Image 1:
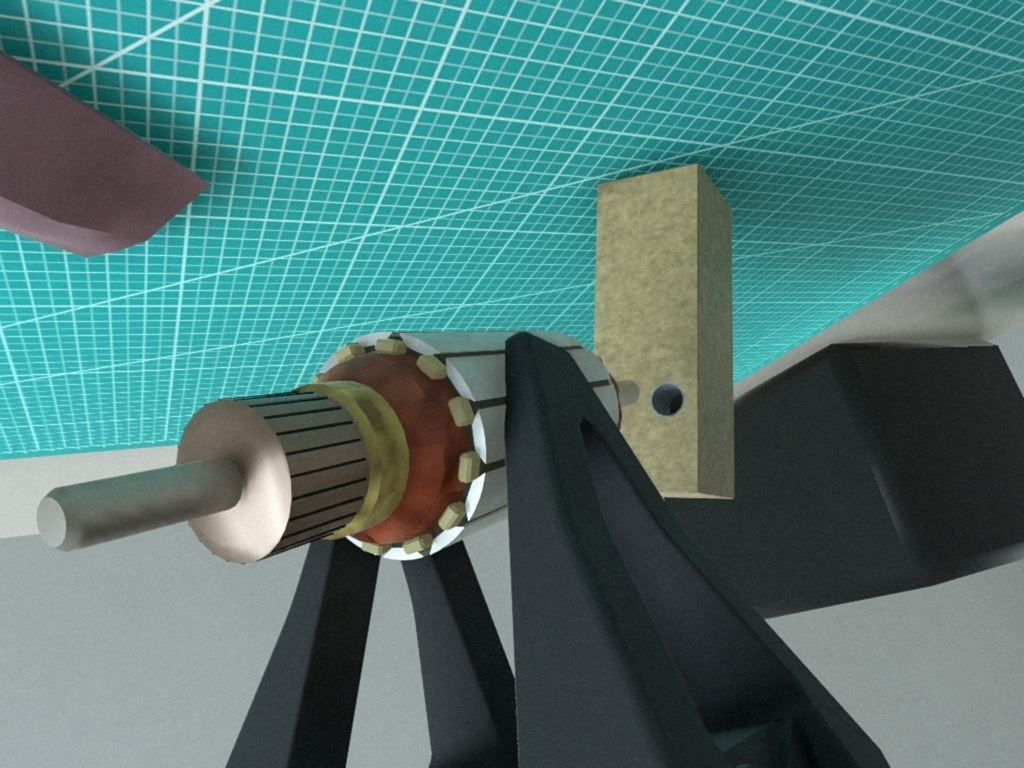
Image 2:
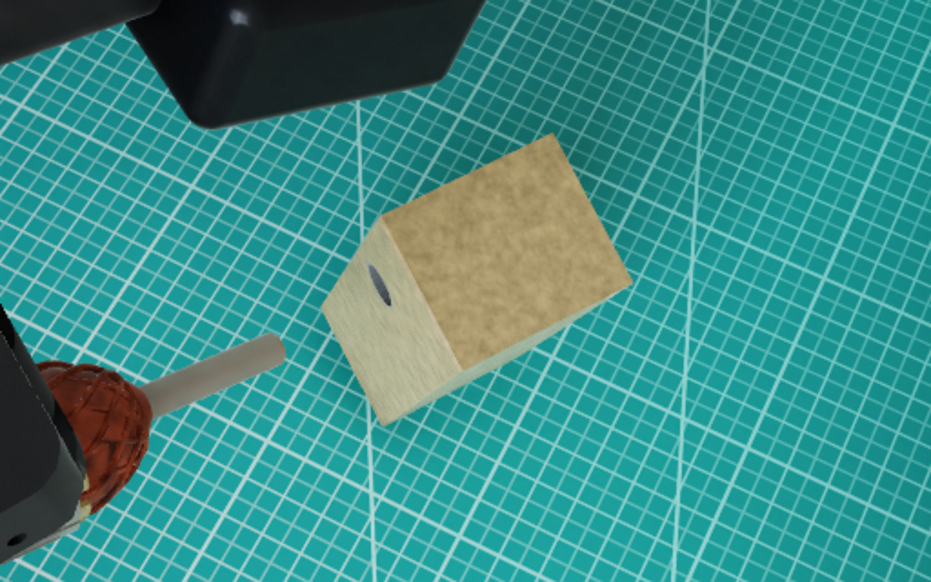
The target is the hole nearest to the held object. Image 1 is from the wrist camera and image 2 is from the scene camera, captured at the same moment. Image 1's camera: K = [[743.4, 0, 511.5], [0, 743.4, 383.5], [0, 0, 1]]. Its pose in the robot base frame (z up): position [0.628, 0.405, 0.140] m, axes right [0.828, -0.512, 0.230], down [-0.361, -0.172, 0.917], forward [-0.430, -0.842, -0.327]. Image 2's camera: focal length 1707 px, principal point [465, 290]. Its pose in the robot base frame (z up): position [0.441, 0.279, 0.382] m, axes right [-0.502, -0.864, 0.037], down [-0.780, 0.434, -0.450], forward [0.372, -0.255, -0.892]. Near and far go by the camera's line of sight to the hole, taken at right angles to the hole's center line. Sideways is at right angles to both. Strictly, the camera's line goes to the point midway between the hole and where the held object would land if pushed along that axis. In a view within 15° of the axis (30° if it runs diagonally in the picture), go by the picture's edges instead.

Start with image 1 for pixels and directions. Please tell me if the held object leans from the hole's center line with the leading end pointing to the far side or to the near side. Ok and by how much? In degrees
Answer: far side, 7.7°
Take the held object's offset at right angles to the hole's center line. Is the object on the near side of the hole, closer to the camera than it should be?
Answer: No
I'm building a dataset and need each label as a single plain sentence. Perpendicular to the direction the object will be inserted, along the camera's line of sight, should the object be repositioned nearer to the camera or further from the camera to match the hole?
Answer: It should be repositioned nearer to the camera.
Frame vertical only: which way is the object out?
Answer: Toward the bottom
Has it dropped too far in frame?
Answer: Yes
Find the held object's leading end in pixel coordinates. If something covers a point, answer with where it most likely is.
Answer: [628, 392]
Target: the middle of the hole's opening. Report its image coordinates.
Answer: [667, 399]
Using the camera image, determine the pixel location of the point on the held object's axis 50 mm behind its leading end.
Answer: [539, 412]
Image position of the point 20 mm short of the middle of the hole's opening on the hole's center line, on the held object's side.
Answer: [640, 387]
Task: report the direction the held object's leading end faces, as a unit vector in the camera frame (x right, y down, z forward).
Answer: [0.48, -0.07, 0.88]
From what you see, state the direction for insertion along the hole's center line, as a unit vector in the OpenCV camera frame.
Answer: [0.51, 0.17, 0.84]
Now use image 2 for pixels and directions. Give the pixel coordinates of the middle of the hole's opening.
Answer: [380, 285]
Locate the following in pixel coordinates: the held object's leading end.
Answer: [278, 346]
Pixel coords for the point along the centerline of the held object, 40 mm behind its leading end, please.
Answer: [86, 428]
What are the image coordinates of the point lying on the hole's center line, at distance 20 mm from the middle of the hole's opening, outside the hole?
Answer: [288, 331]
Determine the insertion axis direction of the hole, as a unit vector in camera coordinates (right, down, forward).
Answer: [0.86, -0.43, 0.26]
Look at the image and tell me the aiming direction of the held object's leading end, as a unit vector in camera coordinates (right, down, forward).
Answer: [0.81, -0.35, 0.48]
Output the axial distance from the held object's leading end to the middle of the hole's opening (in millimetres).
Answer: 23.2 mm
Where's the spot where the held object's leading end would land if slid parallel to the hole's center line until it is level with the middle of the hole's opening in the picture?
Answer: [386, 293]
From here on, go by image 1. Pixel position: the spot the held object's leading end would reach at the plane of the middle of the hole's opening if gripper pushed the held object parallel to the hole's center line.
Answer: [659, 405]
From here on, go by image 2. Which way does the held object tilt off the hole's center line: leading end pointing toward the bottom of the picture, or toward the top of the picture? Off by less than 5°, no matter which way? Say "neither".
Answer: neither
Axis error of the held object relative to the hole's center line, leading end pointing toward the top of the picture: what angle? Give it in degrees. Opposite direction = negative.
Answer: -3.2
